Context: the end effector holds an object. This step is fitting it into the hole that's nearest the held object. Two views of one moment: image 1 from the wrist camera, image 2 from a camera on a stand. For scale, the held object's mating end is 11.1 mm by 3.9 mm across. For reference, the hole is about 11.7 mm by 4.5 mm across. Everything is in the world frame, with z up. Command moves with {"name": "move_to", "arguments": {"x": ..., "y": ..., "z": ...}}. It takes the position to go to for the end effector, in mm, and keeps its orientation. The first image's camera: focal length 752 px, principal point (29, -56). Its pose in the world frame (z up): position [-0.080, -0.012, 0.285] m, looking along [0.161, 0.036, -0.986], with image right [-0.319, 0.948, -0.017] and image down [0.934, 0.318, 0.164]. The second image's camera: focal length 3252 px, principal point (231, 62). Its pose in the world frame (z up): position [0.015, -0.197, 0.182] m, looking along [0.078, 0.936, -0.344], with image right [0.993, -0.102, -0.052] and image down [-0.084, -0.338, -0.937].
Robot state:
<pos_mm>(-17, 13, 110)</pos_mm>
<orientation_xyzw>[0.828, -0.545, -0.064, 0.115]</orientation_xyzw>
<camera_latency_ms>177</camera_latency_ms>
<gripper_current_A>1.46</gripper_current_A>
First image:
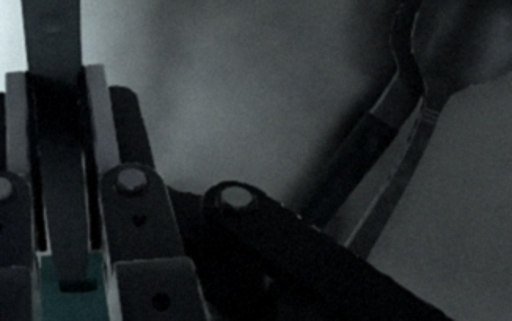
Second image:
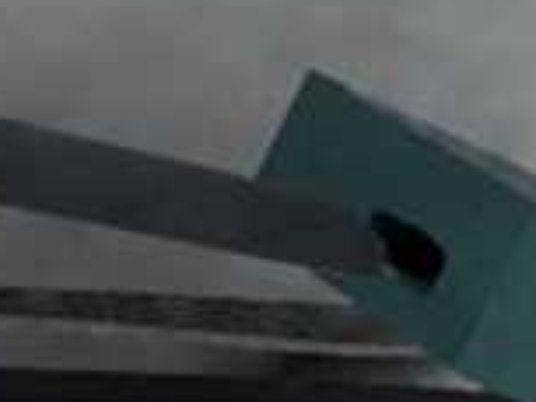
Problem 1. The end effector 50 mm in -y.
{"name": "move_to", "arguments": {"x": -17, "y": -37, "z": 110}}
